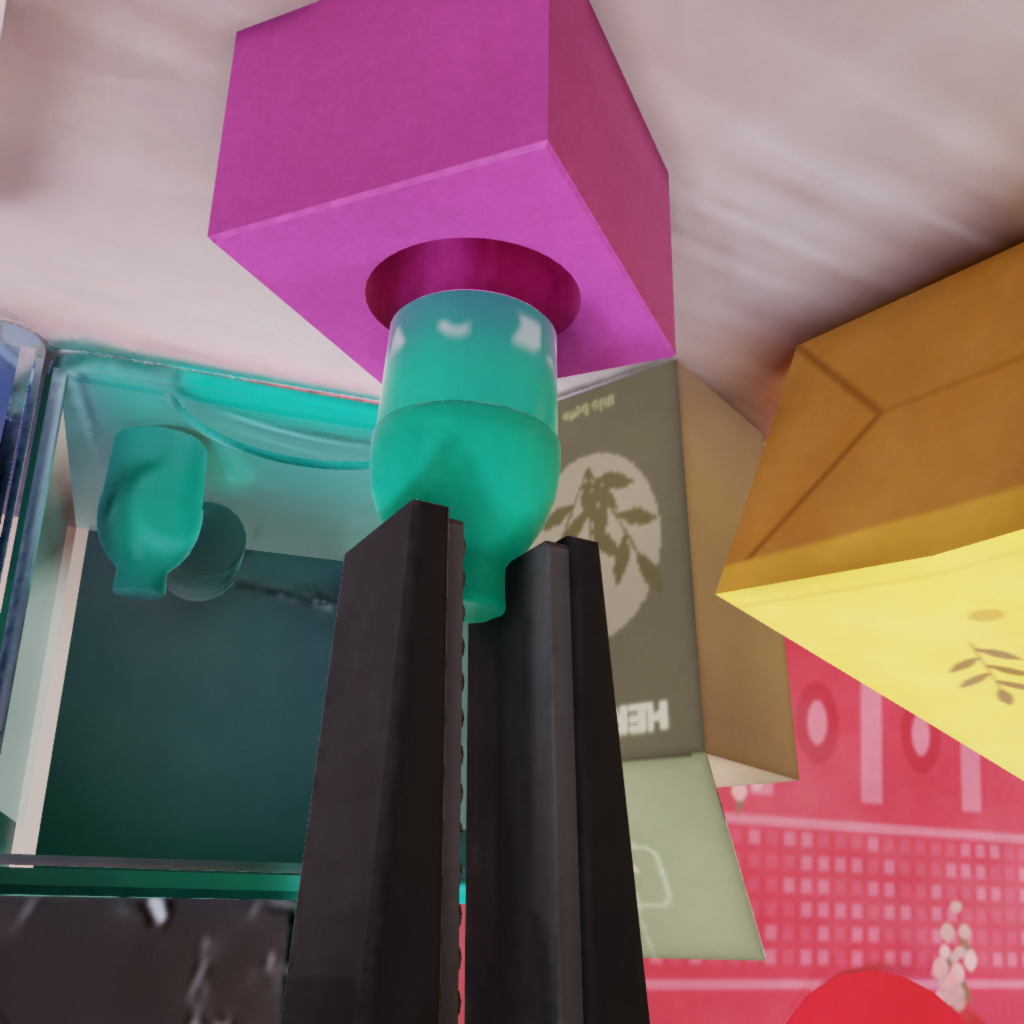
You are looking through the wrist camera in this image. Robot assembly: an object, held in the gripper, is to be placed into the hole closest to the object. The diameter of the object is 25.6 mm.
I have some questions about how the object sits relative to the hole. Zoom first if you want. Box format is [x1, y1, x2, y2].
[200, 90, 740, 630]
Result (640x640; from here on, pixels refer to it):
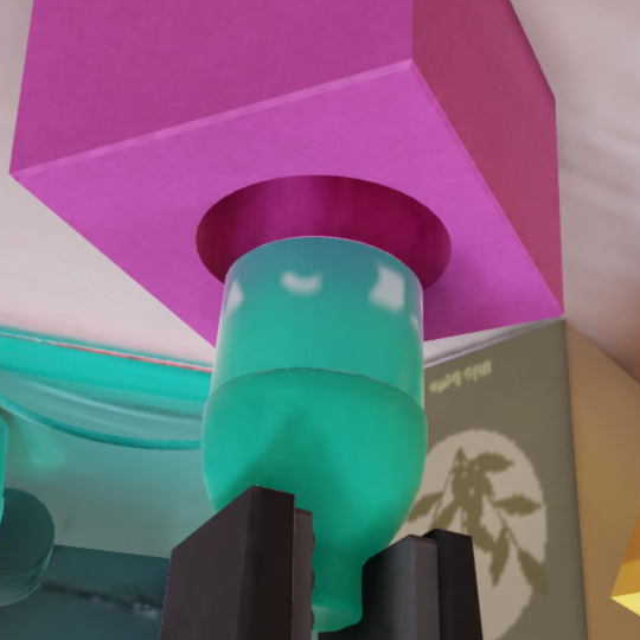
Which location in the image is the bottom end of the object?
(324, 286)
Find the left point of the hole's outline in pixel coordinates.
(195, 245)
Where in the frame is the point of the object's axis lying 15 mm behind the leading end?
(317, 400)
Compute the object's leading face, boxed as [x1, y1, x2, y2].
[225, 232, 422, 333]
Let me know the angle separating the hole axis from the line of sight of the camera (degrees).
58
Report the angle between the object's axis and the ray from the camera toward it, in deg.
60
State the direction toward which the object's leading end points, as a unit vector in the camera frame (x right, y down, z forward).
[0.04, -0.94, 0.35]
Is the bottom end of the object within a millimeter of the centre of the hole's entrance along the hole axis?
No
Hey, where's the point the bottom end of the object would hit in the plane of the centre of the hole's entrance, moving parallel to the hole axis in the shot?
(326, 238)
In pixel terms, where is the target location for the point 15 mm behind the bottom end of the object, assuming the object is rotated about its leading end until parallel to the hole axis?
(320, 400)
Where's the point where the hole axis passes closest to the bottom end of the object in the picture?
(322, 298)
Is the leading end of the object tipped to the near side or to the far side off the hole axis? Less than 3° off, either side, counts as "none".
none
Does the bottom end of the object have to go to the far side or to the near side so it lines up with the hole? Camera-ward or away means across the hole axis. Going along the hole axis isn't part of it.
Far side
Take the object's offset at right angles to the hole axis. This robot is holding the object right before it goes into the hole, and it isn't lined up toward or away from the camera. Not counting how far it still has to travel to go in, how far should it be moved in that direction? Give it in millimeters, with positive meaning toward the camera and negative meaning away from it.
-3 mm
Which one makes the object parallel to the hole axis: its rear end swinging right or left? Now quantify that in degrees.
1° right
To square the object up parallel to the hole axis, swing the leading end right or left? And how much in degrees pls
1° left
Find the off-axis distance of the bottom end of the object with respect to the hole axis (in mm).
3
